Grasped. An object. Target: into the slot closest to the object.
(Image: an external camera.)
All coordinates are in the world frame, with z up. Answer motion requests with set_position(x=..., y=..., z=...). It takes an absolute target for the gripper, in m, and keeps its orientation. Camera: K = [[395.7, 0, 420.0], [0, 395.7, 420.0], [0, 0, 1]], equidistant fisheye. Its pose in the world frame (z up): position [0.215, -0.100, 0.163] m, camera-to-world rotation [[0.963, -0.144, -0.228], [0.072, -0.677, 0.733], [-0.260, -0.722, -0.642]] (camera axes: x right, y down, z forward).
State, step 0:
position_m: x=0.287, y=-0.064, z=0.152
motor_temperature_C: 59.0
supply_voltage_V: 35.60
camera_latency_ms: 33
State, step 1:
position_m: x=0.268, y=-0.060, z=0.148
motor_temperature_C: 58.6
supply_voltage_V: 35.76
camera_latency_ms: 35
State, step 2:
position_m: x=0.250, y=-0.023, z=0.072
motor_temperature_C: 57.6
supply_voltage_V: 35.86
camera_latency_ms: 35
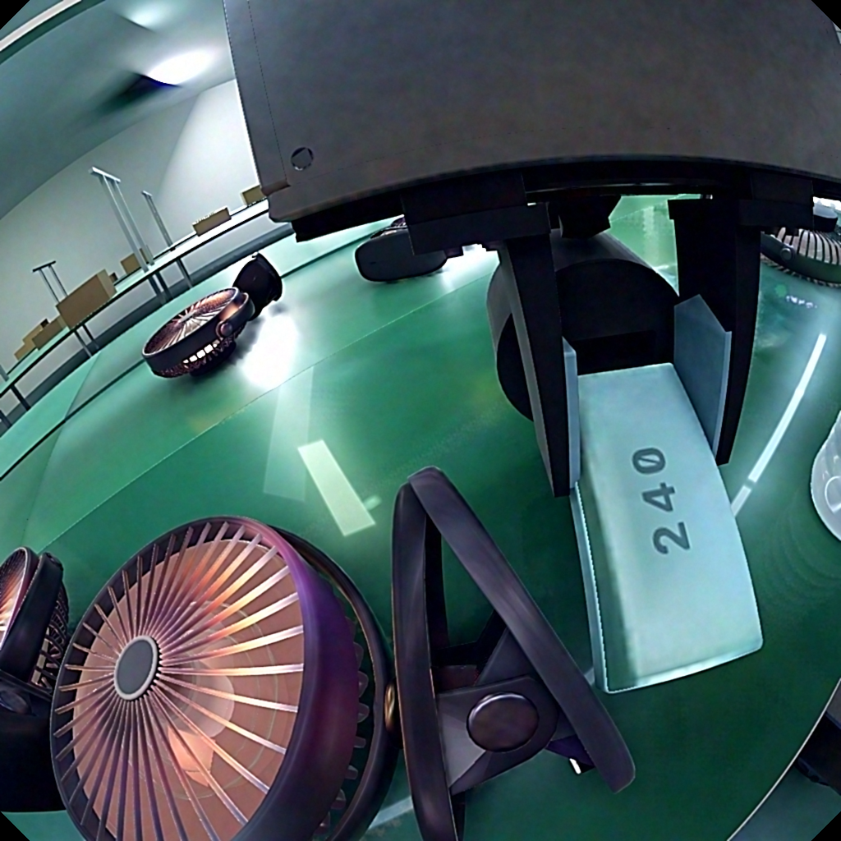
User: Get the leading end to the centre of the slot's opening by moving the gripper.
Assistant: set_position(x=0.249, y=-0.012, z=0.075)

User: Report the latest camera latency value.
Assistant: 35 ms
